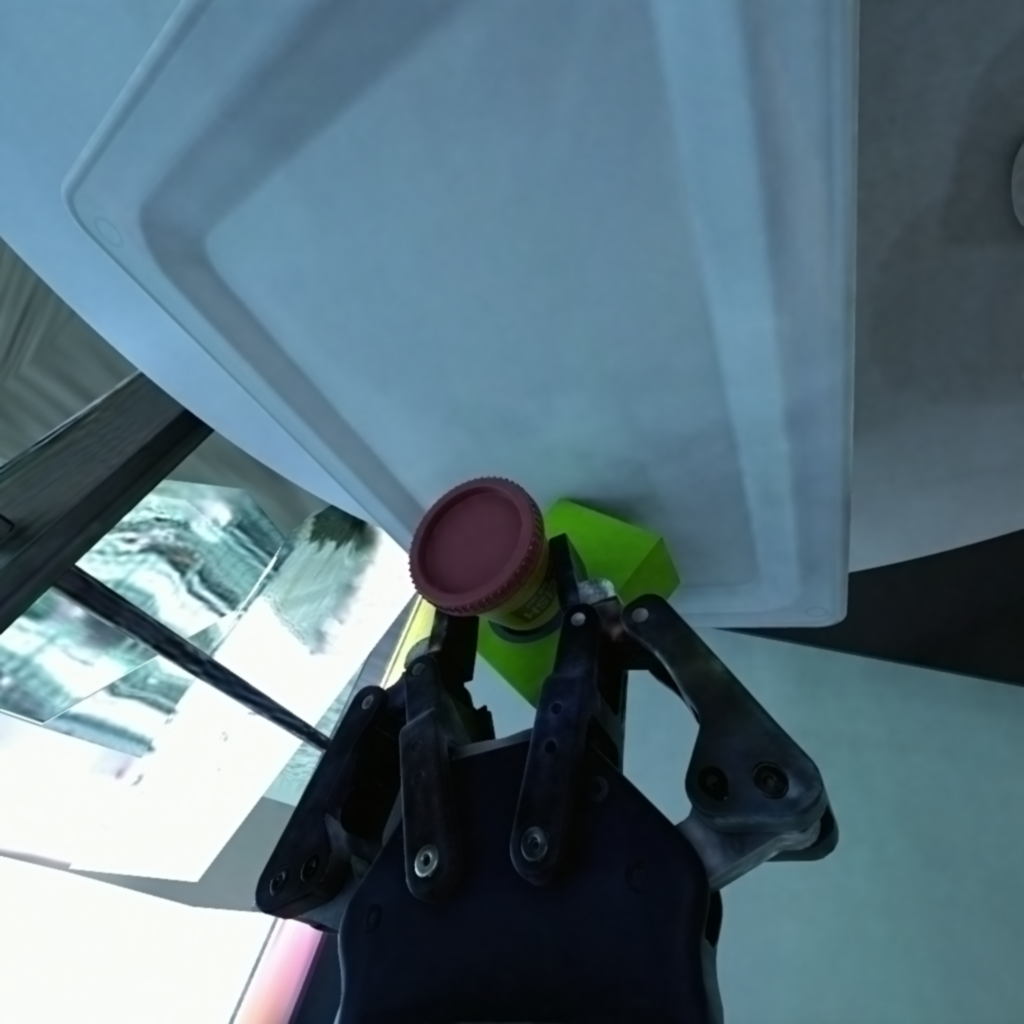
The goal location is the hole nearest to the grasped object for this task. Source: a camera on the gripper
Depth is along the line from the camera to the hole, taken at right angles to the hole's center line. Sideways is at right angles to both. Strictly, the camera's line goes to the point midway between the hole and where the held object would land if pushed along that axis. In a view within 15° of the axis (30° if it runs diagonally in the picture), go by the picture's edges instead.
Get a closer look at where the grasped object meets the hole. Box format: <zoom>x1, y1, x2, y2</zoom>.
<zoom>380, 390, 710, 720</zoom>
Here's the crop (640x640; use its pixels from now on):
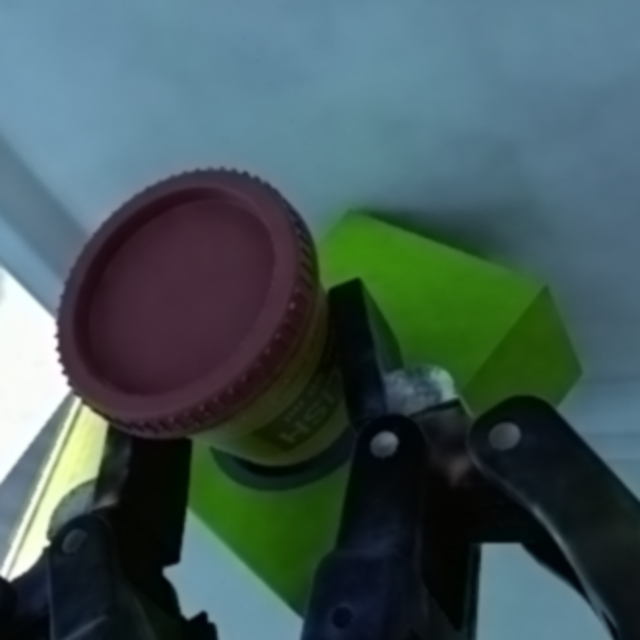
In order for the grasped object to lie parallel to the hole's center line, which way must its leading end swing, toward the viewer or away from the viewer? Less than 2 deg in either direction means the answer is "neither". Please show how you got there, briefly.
Leading end at (286, 386)
50 mm back along its center line: (171, 286)
If it were straight, that would be at (170, 242)
The difference has a component of 30.1 px toward the viewer
At about 3.13 px/mm, that's 30.1 / 3.13 = 9.6 mm
Its rear end leans asin(9.6 / 50) = 11° that way, so its leading end points away from the viewer
Final answer: toward
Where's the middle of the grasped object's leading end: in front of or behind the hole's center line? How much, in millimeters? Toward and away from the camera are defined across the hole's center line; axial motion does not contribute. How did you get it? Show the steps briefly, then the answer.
Leading end at (286, 386), hole at (294, 397)
Gap along the axis ≈ 16.8 mm
Pushed straight in, it lands at (317, 425)
Its miss has a component of 35.9 px toward the viewer
Scale that way ≈ 3.16 px/mm
Offset = 35.9 / 3.16 = 11.4 mm
Final answer: in front, 11.4 mm
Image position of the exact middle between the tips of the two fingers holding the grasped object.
(254, 345)
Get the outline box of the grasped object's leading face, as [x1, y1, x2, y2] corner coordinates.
[214, 312, 363, 467]
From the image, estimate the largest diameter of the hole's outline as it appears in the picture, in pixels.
173 px
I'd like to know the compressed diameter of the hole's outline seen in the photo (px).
129 px
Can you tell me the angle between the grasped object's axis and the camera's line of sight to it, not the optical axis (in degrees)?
33 deg
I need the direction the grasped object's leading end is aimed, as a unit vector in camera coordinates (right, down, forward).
[0.44, 0.49, 0.75]
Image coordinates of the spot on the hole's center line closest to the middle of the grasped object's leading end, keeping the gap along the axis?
(263, 359)
